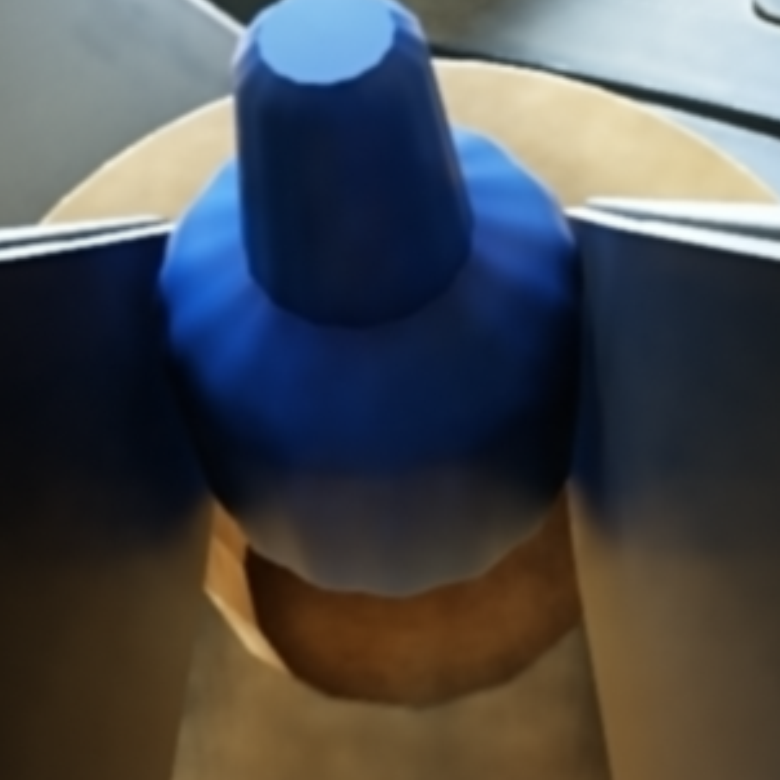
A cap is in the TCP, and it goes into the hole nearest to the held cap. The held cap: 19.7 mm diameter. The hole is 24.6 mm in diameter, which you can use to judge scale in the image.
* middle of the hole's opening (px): [401, 489]
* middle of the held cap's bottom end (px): [388, 413]
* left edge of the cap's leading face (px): [200, 455]
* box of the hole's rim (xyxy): [189, 295, 620, 704]
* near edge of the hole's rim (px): [457, 701]
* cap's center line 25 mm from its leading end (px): [335, 92]
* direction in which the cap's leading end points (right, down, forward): [0.06, 0.65, 0.76]
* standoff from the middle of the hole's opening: 6.5 mm
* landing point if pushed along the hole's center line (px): [398, 451]
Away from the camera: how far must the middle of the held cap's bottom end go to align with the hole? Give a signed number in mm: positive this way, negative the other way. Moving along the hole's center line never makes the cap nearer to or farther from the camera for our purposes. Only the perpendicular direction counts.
-2.3
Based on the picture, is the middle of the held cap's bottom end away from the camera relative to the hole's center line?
yes
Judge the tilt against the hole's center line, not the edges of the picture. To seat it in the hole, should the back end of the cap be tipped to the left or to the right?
left
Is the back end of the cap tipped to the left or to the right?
right
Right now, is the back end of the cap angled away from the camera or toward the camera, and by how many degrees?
Away from the camera, 5.4 degrees
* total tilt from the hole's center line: 5.7°
